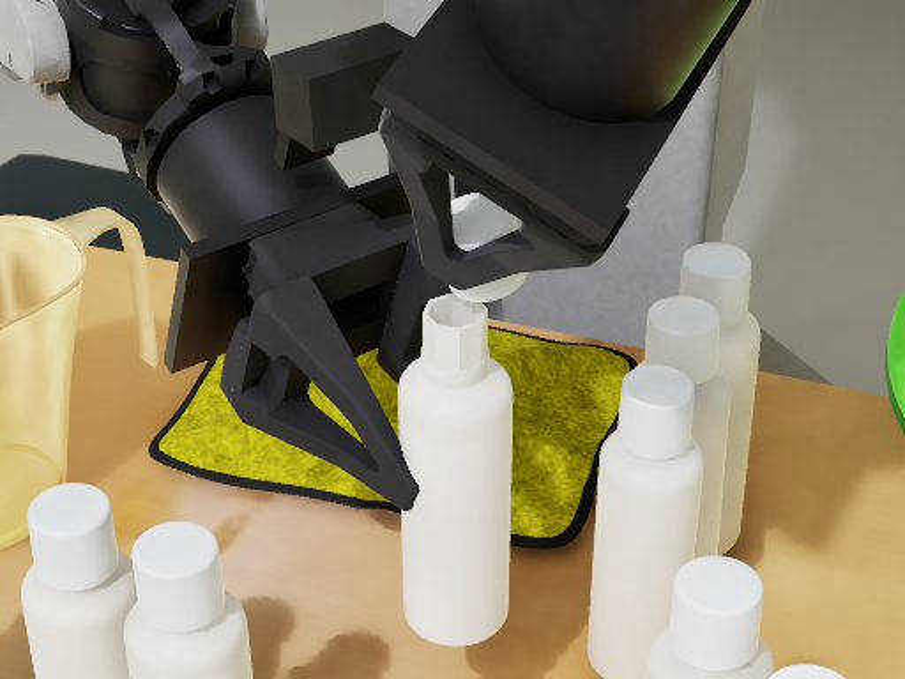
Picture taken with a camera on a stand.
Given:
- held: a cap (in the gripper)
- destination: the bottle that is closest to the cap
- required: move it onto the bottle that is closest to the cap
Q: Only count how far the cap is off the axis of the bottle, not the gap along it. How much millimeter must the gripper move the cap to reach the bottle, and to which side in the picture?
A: 10.1 mm to the left
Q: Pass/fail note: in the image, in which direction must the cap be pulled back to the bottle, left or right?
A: Left
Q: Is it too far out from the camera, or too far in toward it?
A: Too far out from the camera, 6.6 mm.
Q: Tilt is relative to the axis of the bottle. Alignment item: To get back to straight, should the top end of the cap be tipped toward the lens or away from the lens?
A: The top end should be tipped 9° away from the lens.
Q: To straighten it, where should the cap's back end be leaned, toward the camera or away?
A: It should be leaned away from the camera.
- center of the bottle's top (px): (455, 311)
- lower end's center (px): (488, 274)
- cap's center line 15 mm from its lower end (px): (477, 237)
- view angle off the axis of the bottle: 55°
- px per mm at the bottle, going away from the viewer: 1.9
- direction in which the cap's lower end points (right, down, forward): [0.23, 0.70, 0.68]
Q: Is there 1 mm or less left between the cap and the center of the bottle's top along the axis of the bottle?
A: no
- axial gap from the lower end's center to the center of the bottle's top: 9.2 mm
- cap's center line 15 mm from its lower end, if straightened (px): (489, 232)
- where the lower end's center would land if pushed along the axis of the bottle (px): (488, 299)
